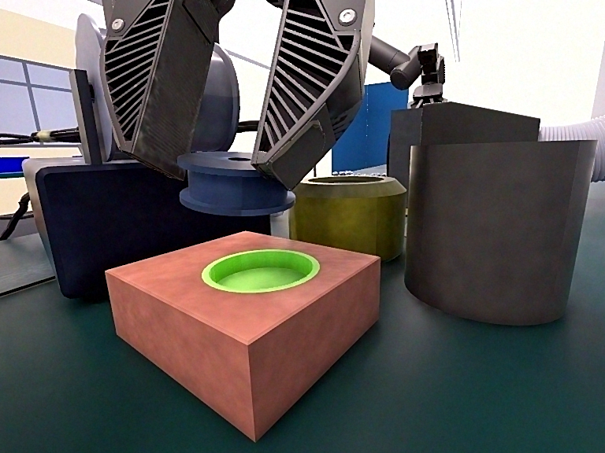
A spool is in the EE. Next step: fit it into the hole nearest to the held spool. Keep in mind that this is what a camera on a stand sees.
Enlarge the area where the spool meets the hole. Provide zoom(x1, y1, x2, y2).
zoom(110, 120, 380, 390)
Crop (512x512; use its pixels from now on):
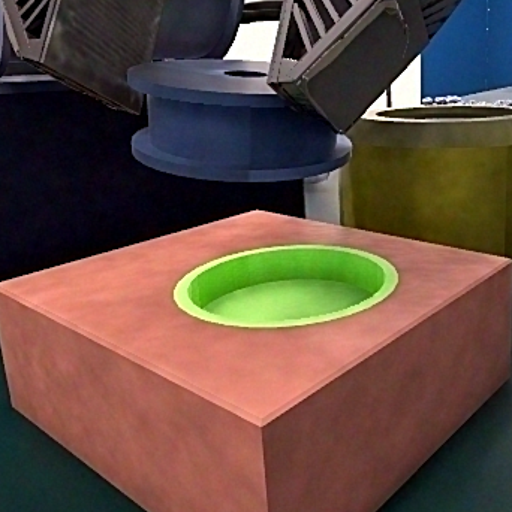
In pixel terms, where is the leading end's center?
(245,148)
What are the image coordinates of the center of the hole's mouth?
(288,278)
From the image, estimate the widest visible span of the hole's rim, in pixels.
199 px
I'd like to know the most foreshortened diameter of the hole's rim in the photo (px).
70 px
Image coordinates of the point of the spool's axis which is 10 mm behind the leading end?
(245,96)
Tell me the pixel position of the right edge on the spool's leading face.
(350,151)
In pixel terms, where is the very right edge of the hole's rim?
(383,270)
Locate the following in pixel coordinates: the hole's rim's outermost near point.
(294,319)
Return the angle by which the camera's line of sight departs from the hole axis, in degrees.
69°
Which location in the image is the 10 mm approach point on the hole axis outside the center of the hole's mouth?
(285,235)
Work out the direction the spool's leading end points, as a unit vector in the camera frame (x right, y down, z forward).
[-0.07, 0.94, 0.34]
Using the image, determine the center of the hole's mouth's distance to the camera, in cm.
13.3 cm
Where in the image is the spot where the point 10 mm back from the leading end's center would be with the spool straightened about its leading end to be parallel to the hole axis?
(241,95)
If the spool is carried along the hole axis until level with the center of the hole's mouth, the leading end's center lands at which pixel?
(257,299)
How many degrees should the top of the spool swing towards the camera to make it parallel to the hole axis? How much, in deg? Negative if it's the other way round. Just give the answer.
-7
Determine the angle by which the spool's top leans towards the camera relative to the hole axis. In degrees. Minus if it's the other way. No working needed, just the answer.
7
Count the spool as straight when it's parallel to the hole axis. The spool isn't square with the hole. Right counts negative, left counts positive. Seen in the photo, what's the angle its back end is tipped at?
-5°
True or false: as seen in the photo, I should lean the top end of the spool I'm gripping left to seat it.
True
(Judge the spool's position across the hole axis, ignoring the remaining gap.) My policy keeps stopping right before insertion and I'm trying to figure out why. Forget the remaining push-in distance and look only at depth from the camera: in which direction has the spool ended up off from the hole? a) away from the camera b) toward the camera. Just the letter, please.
b
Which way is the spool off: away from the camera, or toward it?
toward
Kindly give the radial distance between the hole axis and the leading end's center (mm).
12.3 mm
